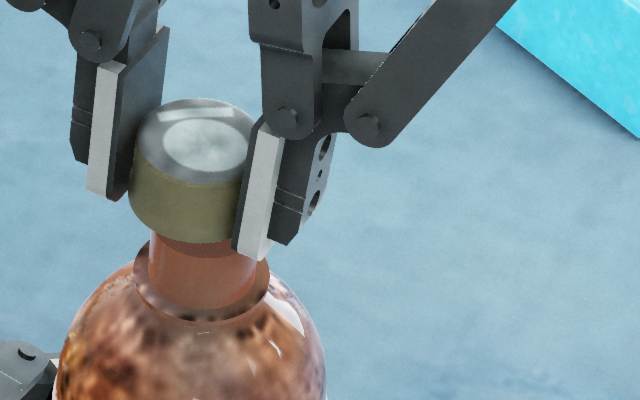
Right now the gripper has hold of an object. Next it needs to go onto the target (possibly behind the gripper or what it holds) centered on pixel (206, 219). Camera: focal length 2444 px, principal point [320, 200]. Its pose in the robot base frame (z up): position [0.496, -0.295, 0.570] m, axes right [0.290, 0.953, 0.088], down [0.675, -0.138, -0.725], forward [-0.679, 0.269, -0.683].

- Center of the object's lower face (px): [195, 196]
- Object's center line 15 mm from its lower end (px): [200, 147]
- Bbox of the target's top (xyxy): [151, 182, 260, 258]
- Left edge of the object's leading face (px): [127, 190]
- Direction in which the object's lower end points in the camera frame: [-0.11, 0.73, 0.68]
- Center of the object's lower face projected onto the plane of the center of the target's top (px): [194, 215]
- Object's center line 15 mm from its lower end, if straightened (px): [199, 147]
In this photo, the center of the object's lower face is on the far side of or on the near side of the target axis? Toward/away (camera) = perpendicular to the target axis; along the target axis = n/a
Far side
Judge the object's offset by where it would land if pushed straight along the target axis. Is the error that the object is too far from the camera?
Yes
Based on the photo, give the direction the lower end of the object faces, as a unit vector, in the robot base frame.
[0.00, -0.02, -1.00]
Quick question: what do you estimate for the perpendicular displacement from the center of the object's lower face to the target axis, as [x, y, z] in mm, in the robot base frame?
[2.0, 2.3, 0.0]
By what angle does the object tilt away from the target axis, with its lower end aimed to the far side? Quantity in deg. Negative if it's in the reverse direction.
-0.2
